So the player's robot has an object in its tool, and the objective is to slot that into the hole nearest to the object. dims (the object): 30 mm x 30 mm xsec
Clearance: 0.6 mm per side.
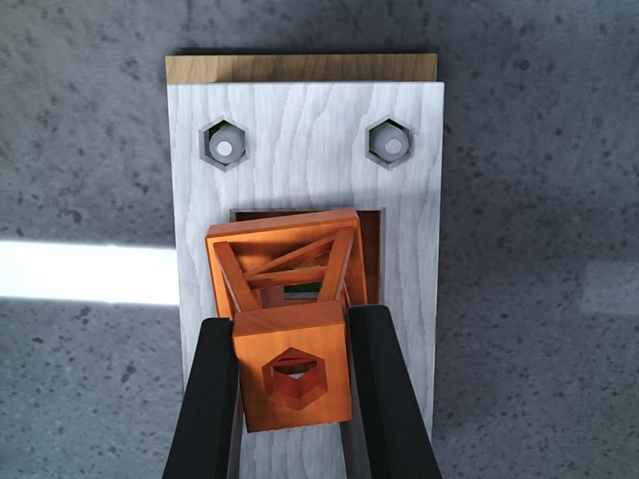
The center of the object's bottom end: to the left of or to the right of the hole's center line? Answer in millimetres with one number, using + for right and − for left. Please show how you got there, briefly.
Leading end at (290, 284), hole at (308, 282)
Gap along the axis ≈ 4.5 mm
Pushed straight in, it lands at (290, 278)
Its miss has a component of 18.1 px left
Scale that way ≈ 4.64 px/mm
Offset = 18.1 / 4.64 = 3.9 mm
=> -3.9

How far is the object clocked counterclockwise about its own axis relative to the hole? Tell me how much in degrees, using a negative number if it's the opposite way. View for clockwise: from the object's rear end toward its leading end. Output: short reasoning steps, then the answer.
Across its leading end, its midline runs from (218, 293) to (361, 275)
Matched to the hole, that would run from (218, 286) to (361, 282)
So it's rolled about 6° counterclockwise
=> +6

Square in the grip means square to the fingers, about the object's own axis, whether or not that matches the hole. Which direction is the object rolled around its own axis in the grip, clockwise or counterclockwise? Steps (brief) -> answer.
Across its leading end, its midline runs from (218, 293) to (361, 275)
Square in the fingers, that would run from (218, 285) to (361, 283)
So it's rolled about 7° counterclockwise
=> Counterclockwise

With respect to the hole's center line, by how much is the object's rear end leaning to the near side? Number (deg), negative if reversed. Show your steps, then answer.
If it were straight, the object would be seen about 17° from end-on
It's seen about 21° from end-on
Its rear end leans 21 - 17 = 4° to the far side, so its leading end points to the near side
=> -4

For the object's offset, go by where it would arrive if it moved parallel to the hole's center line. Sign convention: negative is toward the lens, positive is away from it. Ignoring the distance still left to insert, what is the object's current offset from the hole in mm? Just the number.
-1.2

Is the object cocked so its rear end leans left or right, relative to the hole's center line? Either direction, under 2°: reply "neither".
neither
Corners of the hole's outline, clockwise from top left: (231, 210), (383, 208), (381, 350), (236, 353)
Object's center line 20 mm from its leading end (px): (292, 323)
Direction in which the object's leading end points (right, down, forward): [-0.06, -0.29, 0.95]
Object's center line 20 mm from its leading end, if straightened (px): (290, 317)
